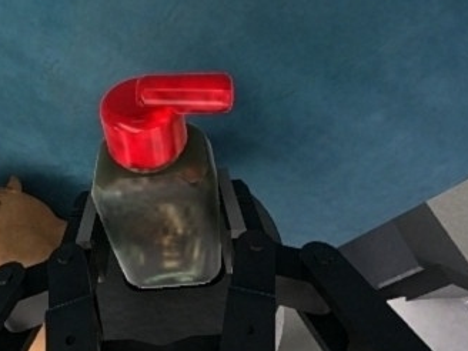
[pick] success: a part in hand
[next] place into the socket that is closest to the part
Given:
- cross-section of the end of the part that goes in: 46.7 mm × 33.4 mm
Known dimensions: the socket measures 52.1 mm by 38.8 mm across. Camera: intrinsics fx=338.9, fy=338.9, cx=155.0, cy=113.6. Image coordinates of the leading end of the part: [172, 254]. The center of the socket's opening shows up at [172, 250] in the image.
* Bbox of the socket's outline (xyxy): [120, 212, 229, 293]
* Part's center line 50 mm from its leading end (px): [158, 192]
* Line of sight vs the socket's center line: 30.1°
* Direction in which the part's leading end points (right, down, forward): [0.14, 0.77, 0.63]
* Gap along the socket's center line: 3.4 mm
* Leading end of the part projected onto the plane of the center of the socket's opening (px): [173, 257]
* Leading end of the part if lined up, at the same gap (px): [171, 247]
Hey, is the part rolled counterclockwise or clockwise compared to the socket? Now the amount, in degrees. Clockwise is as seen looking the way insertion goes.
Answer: Counterclockwise, 2.1°
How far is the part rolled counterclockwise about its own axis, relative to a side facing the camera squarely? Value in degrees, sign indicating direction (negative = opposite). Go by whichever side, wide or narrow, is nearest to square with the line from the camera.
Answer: -8.6
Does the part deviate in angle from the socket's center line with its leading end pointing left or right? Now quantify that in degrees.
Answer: Left, 4.3°
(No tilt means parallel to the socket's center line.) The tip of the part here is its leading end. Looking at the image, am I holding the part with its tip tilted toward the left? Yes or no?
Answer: Yes
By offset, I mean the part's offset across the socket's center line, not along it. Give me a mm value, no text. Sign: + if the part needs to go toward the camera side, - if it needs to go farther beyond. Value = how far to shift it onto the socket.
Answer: -3.7
